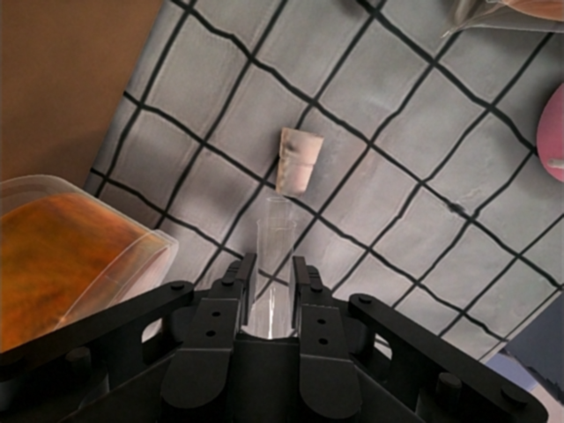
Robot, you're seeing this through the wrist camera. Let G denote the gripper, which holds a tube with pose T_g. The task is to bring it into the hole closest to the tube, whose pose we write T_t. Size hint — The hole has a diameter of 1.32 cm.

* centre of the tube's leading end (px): (278,199)
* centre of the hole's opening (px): (289,193)
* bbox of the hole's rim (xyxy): [276, 190, 301, 197]
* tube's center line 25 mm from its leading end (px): (275,245)
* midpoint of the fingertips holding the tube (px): (273,275)
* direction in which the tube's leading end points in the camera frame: [0.06, -0.98, -0.21]
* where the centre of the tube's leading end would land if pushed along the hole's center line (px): (279,192)
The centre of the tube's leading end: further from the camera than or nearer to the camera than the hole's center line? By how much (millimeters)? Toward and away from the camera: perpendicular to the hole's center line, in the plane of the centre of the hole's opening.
Can't tell exactly from this view: probably between 13.0 mm nearer and 1.0 mm nearer. I'd look again from closer, or from another side.
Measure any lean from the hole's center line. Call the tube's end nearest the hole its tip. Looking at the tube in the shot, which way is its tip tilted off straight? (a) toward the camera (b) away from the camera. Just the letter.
b
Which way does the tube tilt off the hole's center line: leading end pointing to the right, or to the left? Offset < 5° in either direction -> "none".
left
